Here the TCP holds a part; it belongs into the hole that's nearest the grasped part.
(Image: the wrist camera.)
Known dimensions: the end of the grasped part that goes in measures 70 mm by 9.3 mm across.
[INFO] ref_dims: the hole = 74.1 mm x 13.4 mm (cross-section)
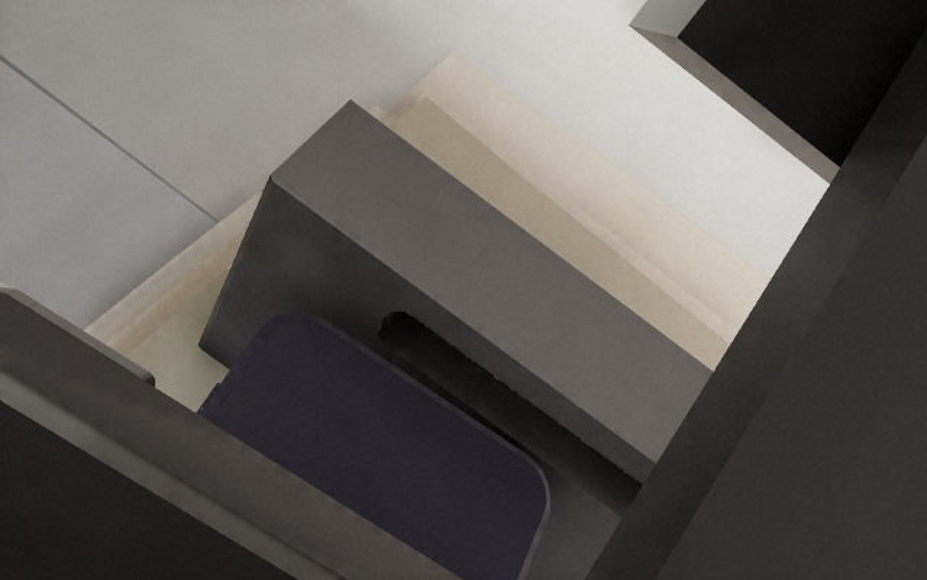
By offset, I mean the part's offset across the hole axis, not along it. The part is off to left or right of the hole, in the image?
Left
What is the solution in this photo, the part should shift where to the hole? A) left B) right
B
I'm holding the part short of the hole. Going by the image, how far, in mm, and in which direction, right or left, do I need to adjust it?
22 mm, right
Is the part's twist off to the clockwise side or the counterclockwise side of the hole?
clockwise
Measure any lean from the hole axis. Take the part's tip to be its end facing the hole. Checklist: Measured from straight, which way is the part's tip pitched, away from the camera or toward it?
The tip is pitched 10° toward the camera.
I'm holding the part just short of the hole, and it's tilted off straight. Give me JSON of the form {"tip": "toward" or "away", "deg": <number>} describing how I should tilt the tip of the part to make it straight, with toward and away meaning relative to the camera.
{"tip": "away", "deg": 10}
